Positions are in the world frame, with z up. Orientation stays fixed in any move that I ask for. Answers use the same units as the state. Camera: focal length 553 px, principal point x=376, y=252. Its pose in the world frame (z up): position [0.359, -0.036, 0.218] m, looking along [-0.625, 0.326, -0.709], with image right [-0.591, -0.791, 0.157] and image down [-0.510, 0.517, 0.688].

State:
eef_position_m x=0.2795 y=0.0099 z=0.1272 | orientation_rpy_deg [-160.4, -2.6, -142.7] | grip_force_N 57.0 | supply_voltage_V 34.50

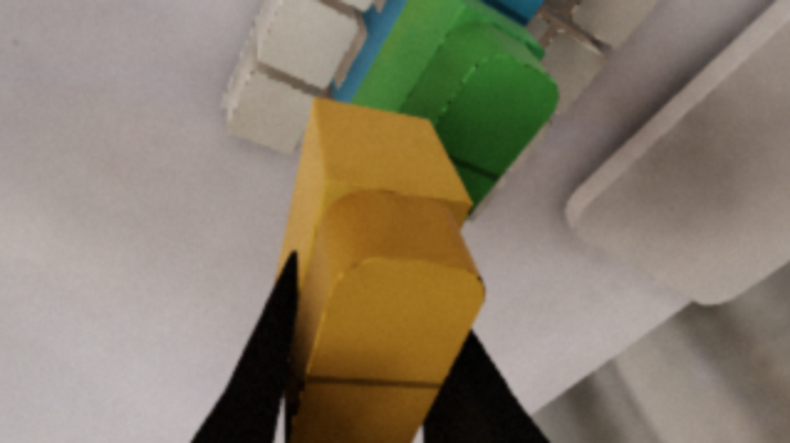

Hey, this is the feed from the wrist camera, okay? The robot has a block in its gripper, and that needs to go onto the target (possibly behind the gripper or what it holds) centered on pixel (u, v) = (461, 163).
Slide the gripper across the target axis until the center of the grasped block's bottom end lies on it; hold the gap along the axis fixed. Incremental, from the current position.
x=-0.0111 y=-0.0323 z=0.0000
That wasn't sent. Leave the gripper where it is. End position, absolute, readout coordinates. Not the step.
x=0.2795 y=0.0099 z=0.1272
